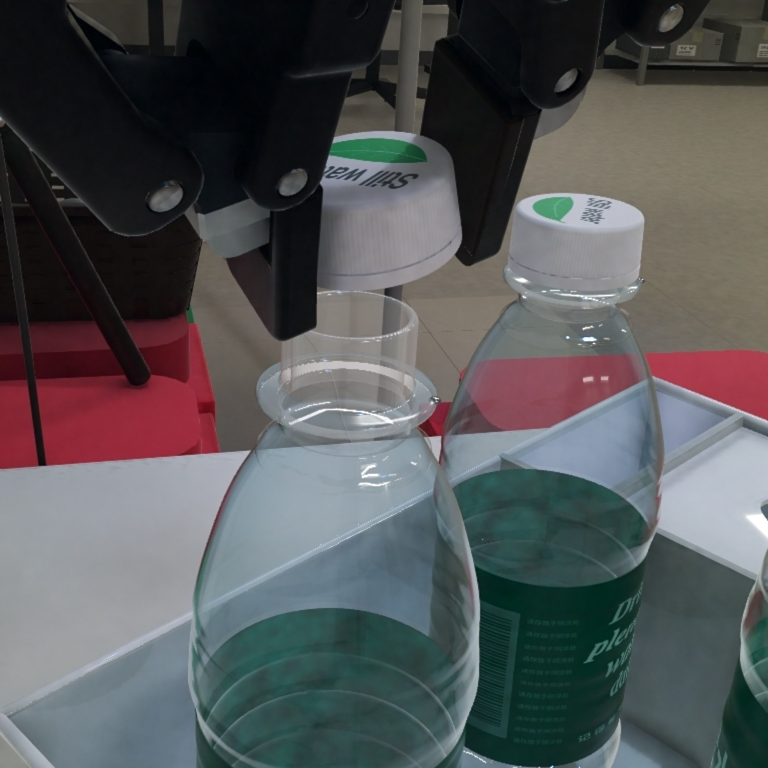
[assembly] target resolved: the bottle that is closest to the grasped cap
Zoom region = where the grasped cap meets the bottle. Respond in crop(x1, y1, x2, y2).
crop(180, 80, 510, 410)
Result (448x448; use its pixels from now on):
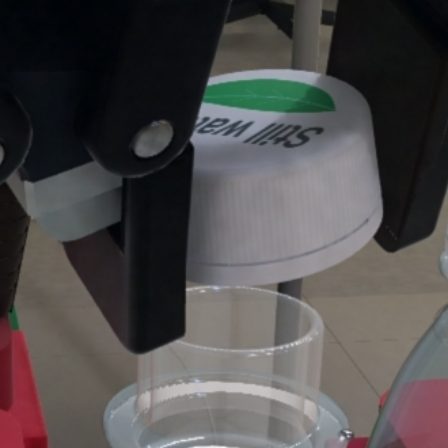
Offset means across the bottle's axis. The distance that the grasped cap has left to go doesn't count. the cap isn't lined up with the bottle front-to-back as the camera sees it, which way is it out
back, away from the camera
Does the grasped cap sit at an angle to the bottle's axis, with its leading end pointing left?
no
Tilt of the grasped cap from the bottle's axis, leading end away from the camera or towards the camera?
away
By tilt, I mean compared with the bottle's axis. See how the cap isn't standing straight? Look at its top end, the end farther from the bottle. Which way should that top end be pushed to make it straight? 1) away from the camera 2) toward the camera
1
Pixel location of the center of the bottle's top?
[231, 316]
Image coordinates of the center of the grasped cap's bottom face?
[259, 223]
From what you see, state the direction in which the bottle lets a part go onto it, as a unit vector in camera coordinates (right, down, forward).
[-0.06, 0.90, 0.43]
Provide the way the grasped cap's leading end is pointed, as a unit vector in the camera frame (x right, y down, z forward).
[0.11, 0.81, 0.58]
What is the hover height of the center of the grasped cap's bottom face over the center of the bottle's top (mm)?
13 mm
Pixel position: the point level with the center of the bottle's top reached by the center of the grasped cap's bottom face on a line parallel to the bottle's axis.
[254, 314]
